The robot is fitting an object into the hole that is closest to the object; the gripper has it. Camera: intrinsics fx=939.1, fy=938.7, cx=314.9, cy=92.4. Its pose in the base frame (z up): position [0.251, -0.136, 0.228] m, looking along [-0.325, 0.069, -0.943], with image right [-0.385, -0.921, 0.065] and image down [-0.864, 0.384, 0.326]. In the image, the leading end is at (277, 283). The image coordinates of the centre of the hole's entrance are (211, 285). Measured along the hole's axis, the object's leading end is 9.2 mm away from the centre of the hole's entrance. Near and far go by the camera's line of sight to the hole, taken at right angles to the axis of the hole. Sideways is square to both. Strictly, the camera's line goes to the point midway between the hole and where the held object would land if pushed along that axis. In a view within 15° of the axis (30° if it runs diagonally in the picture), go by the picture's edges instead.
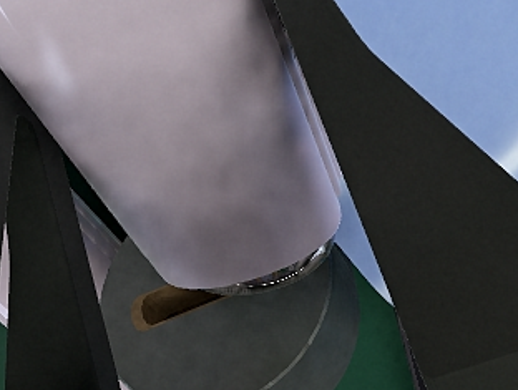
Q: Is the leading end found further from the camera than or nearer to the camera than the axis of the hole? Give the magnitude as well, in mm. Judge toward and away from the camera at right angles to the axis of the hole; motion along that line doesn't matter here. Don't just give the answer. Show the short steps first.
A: Leading end at (277, 283), hole at (211, 285)
Gap along the axis ≈ 9.2 mm
Pushed straight in, it lands at (291, 300)
Its miss has a component of 65.7 px nearer to the camera
Scale that way ≈ 3.94 px/mm
Offset = 65.7 / 3.94 = 16.7 mm
So: Nearer, 16.7 mm

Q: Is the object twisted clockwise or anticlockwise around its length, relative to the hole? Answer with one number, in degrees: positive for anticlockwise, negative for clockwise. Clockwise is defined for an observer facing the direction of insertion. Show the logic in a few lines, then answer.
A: Across its leading end, its midline runs from (248, 293) to (306, 274)
Matched to the hole, that would run from (248, 294) to (306, 273)
So it's rolled about 1° clockwise
So: -1

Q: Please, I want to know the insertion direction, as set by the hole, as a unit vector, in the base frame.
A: [-0.84, 0.00, -0.54]

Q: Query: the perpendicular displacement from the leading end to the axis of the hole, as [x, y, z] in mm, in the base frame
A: [5.8, 16.5, -9.2]

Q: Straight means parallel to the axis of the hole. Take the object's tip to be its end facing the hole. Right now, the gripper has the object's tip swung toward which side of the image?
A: Left

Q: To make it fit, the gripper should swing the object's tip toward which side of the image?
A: Right

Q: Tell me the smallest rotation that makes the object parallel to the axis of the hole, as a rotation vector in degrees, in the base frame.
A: [-3, -1, 4]
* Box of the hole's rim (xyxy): [139, 242, 285, 328]
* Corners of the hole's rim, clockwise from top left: (139, 298), (277, 242), (285, 272), (144, 328)
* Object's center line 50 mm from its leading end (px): (203, 152)
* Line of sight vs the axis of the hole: 33°
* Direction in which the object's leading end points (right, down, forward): [0.21, 0.59, 0.78]
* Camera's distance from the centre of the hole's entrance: 21.5 cm
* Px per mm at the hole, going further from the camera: 3.8
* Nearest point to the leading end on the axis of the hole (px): (195, 268)
